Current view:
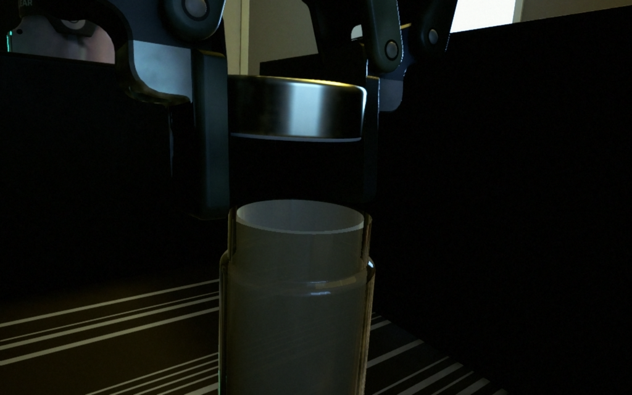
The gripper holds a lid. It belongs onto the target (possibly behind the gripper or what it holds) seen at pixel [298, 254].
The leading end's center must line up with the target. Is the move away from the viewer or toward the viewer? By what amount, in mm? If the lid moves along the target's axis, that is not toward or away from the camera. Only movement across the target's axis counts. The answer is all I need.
5 mm toward

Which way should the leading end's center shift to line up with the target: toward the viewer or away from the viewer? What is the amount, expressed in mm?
5 mm toward
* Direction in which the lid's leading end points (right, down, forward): [-0.07, 0.97, 0.22]
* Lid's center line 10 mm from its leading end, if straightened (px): (283, 97)
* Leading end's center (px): (282, 133)

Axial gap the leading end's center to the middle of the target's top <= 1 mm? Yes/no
No

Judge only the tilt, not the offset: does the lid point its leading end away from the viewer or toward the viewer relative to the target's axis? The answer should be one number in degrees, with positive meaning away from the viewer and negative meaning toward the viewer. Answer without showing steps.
1.1
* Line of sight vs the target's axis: 70.1°
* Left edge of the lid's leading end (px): (201, 128)

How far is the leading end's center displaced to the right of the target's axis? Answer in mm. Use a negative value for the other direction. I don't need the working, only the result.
-6

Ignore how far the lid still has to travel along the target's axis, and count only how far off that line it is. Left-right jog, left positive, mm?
-6 mm

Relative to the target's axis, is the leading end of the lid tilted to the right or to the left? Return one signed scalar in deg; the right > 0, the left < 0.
-0.4
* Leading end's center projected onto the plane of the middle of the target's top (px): (277, 247)
